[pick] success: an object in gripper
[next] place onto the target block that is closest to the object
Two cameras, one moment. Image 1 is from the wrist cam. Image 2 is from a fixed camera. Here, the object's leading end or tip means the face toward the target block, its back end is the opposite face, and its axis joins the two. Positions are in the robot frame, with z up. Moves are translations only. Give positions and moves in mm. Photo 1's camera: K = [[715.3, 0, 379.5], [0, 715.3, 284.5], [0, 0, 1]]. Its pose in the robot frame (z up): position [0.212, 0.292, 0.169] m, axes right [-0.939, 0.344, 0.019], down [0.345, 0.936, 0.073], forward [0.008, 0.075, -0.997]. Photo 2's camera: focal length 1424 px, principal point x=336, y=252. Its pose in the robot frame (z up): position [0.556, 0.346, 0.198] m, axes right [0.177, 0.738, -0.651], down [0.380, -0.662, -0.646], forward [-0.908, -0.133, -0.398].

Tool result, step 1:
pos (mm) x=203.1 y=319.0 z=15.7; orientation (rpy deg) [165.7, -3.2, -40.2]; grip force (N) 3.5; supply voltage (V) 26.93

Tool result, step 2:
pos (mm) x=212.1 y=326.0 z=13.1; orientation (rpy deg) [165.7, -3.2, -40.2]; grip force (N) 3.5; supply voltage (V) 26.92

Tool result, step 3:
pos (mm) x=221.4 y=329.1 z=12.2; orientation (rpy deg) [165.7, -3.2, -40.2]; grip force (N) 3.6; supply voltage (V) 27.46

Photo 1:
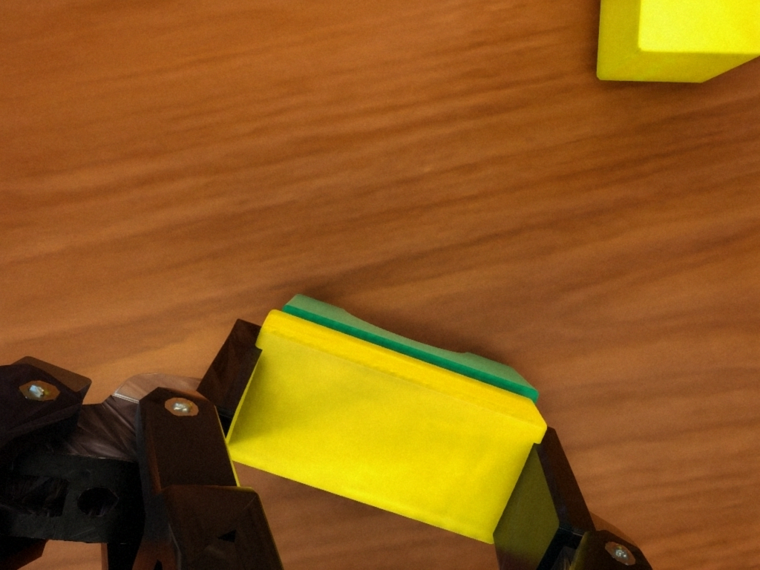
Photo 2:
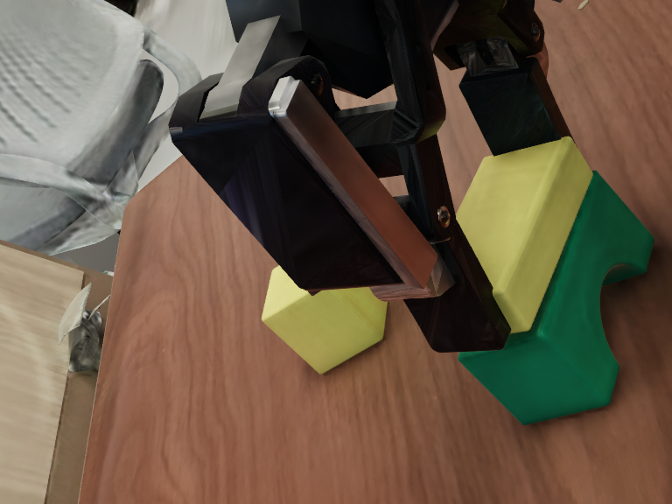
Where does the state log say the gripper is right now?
x=221.4 y=329.1 z=12.2
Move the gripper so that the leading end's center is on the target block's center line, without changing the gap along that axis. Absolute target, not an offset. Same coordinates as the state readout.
x=219.2 y=330.1 z=12.2
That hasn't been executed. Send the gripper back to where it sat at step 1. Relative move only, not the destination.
x=-18.3 y=-10.1 z=3.5
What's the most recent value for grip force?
3.6 N
